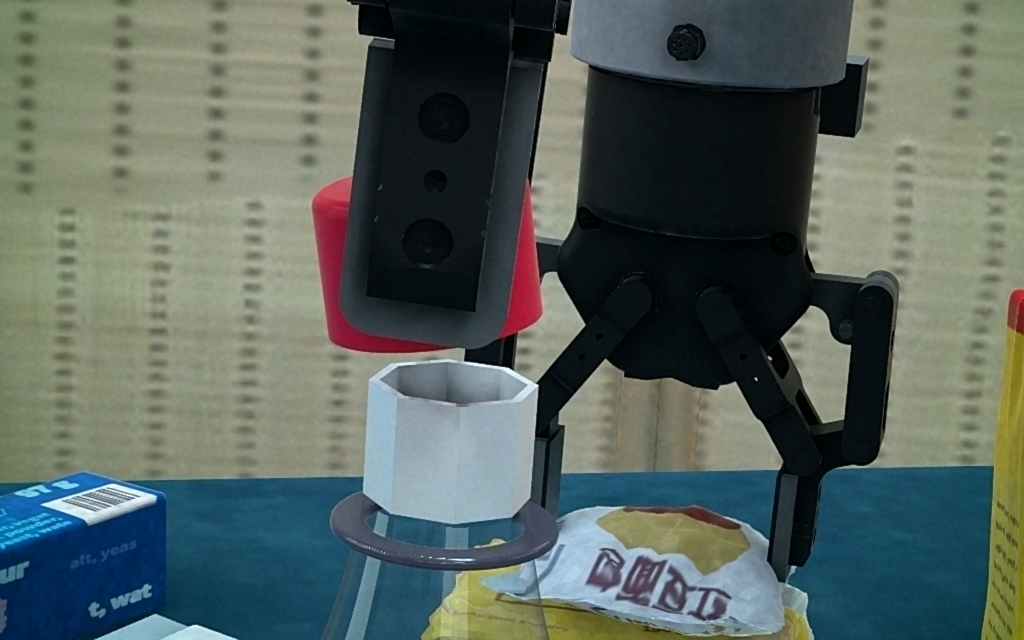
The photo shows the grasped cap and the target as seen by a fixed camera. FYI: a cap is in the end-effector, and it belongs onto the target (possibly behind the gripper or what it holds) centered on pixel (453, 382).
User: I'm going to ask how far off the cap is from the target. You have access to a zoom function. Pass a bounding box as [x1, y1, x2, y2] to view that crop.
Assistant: [240, 210, 590, 560]
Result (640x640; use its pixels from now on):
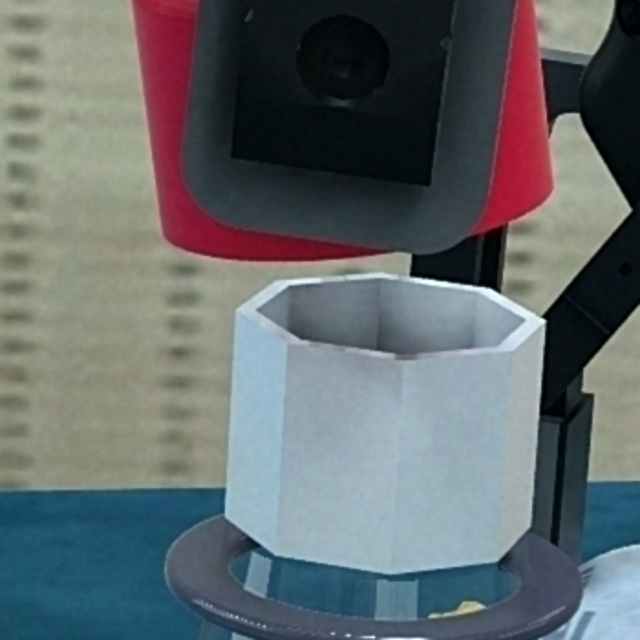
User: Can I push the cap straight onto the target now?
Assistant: Not yet. Tilt the cap's top 10° right, pivoting on its bottom. Move the cap 3 mm right and 14 mm farther from the camera. Then guide it straight on.
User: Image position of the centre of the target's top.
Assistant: (391,315)
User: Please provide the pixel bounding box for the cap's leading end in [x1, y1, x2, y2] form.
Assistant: [161, 152, 553, 261]
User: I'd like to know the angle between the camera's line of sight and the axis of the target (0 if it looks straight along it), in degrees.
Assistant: 74
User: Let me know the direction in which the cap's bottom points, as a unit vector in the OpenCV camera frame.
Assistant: [0.11, 0.96, 0.25]
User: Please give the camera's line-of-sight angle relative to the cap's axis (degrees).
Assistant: 75
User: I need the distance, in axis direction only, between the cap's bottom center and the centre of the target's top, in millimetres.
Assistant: 12
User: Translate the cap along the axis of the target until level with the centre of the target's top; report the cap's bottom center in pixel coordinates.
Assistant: (348,361)
